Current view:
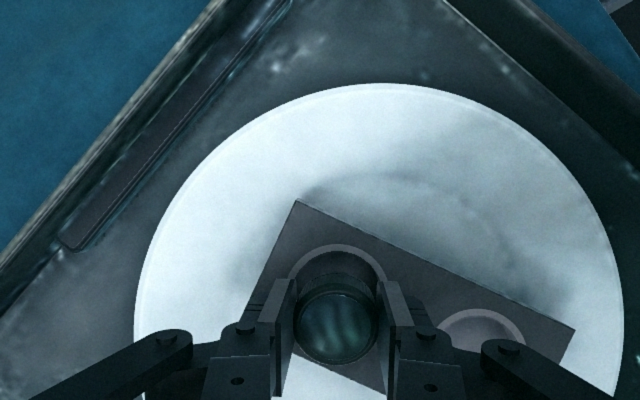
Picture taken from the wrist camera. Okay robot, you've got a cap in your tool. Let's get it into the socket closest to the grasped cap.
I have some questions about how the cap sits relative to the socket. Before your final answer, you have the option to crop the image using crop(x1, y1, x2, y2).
crop(220, 180, 440, 400)
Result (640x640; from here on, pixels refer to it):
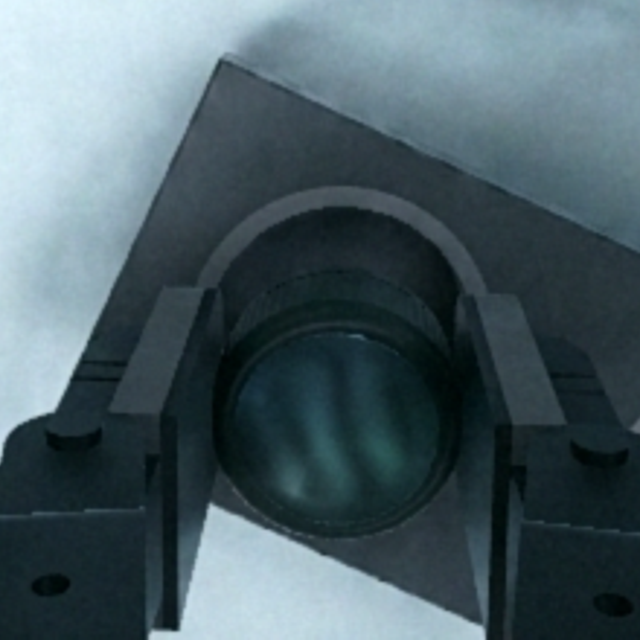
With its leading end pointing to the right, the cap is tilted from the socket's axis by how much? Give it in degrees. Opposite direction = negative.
4
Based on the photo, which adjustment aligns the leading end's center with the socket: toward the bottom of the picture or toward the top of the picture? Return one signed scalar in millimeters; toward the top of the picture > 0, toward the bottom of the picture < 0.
3.2
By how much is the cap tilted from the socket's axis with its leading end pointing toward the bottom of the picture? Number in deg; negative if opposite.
-8
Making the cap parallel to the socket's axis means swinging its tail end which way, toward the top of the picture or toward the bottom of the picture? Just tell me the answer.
Up
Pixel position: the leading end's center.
(338, 372)
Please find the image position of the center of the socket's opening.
(340, 340)
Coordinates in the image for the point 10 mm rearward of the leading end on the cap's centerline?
(336, 408)
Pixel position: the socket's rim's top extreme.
(340, 206)
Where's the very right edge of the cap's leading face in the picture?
(452, 375)
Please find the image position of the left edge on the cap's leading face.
(224, 370)
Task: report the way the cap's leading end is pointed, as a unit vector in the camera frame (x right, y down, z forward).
[0.05, -0.17, 0.98]
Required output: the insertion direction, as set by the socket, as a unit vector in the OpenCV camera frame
[-0.02, -0.03, 1.00]
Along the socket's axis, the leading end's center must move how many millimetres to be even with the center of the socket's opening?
Hard to tell from nearly end-on: about 0 to 14 mm. A look from the side would settle it.
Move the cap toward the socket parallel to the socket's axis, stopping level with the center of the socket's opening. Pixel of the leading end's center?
(336, 365)
